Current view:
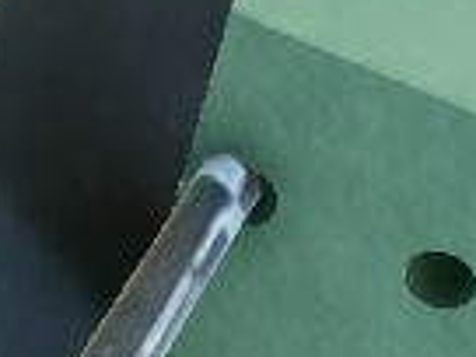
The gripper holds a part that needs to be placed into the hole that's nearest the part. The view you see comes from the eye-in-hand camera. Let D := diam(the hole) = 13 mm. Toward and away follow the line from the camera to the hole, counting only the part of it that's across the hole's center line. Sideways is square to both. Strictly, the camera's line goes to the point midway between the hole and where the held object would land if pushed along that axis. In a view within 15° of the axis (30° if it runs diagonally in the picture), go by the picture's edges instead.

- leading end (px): (231,179)
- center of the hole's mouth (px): (242,196)
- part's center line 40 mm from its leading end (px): (144,320)
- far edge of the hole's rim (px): (229,220)
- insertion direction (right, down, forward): [0.34, -0.64, 0.69]
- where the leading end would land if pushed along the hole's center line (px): (236,169)
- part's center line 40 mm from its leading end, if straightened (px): (144,331)
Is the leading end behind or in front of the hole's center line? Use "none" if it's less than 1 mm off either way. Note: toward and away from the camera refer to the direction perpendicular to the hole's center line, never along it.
in front
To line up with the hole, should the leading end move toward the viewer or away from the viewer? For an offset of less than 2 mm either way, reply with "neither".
away
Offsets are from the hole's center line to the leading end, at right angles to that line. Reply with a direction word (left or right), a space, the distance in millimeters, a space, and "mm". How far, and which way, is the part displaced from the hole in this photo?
left 3.1 mm
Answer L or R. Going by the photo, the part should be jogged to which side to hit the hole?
R
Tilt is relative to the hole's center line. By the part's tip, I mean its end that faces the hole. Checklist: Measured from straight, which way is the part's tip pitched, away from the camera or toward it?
The tip is pitched 3° away from the camera.
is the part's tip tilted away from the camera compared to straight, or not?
yes
